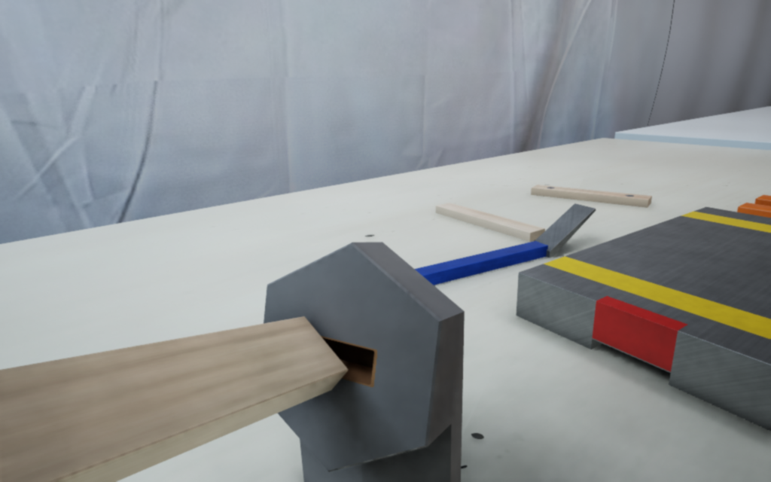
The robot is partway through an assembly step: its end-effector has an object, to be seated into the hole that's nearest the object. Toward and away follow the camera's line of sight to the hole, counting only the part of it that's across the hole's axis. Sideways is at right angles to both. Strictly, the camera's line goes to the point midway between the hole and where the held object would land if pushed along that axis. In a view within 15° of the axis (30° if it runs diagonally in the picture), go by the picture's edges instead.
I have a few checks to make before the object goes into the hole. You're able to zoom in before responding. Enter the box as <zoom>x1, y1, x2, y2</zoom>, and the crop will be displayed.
<zoom>50, 62, 470, 482</zoom>
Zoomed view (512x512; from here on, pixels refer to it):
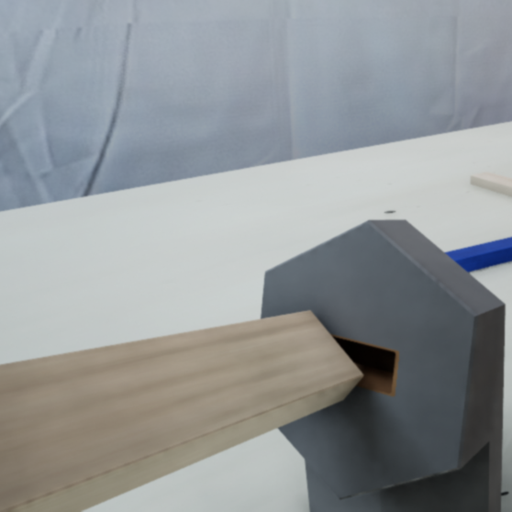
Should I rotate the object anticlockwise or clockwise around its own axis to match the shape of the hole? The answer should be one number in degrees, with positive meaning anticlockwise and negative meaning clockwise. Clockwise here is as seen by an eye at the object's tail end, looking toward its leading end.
35
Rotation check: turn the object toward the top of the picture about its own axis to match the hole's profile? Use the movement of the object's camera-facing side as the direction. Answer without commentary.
yes
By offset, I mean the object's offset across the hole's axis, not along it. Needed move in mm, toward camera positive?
4 mm
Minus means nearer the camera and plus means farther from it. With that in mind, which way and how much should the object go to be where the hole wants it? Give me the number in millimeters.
-4 mm
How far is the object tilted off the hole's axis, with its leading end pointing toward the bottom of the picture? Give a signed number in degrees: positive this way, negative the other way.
2
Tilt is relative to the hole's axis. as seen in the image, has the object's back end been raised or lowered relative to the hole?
it's been raised.
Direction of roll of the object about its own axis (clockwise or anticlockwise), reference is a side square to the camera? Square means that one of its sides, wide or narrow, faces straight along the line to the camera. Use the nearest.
anticlockwise
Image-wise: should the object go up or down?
Down
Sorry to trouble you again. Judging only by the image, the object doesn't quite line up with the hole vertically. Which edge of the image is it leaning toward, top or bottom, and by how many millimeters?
Top, 3 mm
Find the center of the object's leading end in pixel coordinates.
(326, 354)
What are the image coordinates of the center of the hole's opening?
(352, 362)
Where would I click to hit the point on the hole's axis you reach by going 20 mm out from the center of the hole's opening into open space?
(286, 388)
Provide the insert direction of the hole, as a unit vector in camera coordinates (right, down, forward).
[0.45, 0.00, 0.89]
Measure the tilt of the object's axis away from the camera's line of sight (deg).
37
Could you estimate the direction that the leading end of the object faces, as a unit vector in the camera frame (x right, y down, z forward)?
[0.46, 0.03, 0.89]
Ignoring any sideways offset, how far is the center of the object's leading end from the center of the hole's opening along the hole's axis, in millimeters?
1 mm
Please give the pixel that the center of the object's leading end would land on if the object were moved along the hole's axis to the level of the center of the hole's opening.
(330, 352)
